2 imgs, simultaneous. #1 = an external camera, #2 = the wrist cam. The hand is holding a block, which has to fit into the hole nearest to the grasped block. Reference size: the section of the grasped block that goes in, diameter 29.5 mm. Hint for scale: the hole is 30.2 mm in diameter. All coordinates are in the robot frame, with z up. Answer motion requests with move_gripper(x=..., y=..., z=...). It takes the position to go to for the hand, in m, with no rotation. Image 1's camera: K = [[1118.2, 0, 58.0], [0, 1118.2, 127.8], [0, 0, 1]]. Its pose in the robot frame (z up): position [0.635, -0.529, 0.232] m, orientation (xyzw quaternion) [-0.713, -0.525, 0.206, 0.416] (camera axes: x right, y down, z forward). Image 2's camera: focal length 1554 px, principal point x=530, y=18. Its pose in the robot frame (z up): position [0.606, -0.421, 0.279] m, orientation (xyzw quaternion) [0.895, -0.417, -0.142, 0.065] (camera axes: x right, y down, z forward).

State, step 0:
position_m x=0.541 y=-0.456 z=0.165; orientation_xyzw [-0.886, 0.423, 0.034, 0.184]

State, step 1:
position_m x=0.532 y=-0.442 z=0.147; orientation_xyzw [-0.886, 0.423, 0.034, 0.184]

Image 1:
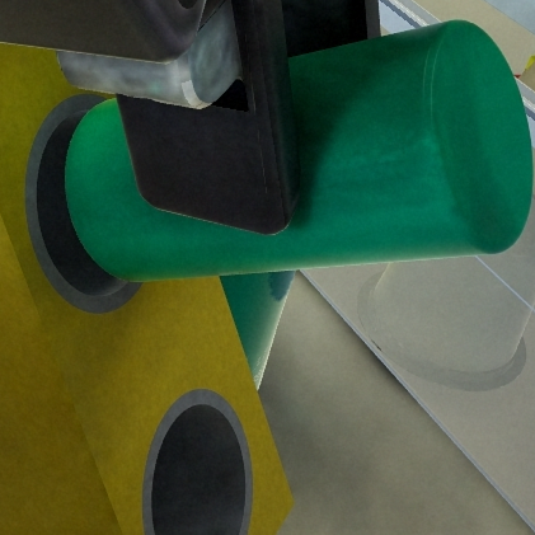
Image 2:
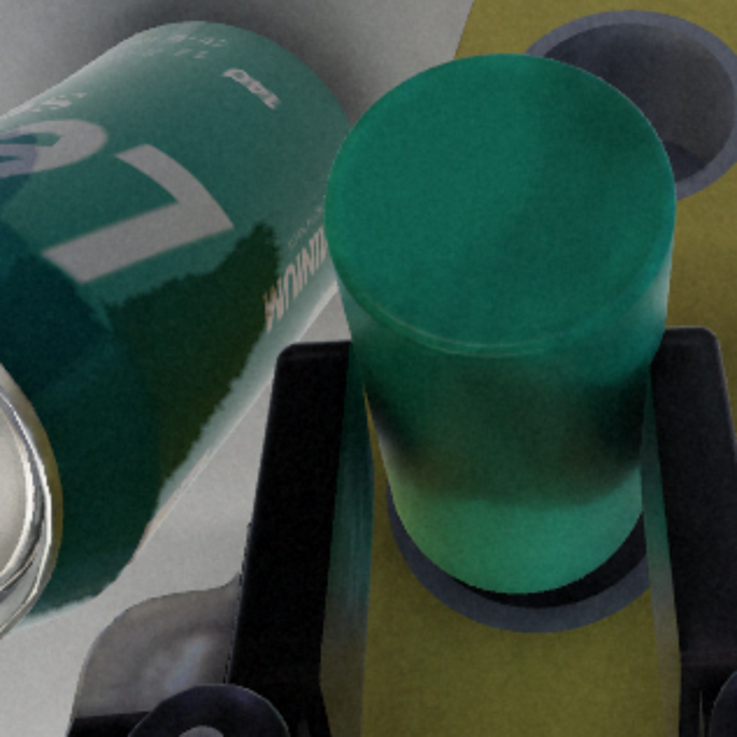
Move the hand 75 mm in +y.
move_gripper(x=0.532, y=-0.367, z=0.147)
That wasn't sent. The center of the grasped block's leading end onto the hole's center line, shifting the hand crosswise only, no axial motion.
move_gripper(x=0.533, y=-0.443, z=0.146)
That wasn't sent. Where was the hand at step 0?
x=0.541 y=-0.456 z=0.165
